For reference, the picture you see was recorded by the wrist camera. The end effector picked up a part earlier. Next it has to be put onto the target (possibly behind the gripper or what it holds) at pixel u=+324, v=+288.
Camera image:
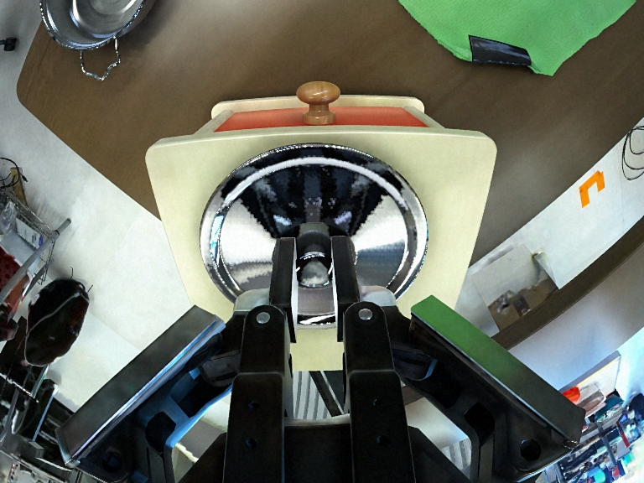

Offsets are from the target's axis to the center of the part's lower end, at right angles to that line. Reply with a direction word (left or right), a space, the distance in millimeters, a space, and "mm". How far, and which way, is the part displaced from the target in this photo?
left 8 mm
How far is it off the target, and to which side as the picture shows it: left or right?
8 mm to the left
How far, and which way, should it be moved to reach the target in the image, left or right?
8 mm right
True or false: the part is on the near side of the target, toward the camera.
True
